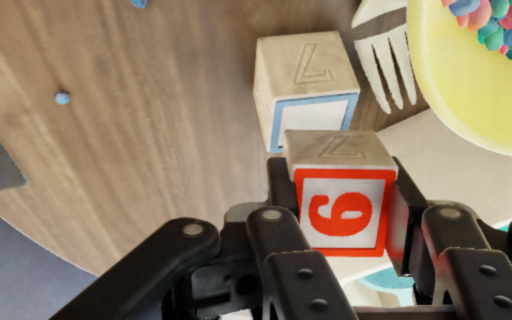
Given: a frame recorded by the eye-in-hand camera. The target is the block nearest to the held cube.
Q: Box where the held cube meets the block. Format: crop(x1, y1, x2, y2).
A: crop(210, 0, 480, 270)
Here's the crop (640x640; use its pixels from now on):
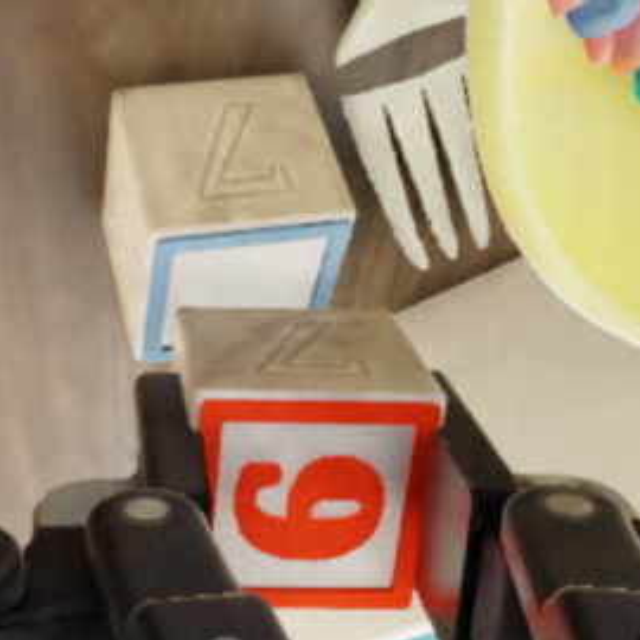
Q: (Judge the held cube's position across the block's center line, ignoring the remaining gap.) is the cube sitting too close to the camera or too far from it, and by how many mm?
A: too far from the camera, 5.1 mm
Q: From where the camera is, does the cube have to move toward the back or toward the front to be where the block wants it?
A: front
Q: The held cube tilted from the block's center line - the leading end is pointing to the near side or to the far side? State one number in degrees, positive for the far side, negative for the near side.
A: 34
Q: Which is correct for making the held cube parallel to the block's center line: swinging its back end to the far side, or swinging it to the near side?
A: Far side
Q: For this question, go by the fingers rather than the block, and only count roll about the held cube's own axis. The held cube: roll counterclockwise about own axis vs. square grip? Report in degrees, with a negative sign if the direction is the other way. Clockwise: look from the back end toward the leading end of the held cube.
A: -2
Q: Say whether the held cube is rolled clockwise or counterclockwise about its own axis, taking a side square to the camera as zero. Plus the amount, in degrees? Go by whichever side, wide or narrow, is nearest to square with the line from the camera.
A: 22° clockwise
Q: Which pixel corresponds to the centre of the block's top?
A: (242, 297)
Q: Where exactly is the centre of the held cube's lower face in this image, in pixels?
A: (274, 405)
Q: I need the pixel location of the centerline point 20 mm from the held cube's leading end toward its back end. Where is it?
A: (297, 470)
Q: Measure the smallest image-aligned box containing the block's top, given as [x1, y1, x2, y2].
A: [139, 221, 356, 365]
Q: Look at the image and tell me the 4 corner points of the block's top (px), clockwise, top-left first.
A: (156, 243), (356, 221), (316, 343), (139, 365)
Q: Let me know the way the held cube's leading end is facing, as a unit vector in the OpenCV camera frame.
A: [-0.03, -0.40, 0.92]
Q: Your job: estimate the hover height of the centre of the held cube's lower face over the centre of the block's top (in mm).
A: 16.1
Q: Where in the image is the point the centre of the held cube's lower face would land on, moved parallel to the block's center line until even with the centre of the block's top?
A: (246, 316)
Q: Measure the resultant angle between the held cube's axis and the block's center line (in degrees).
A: 34
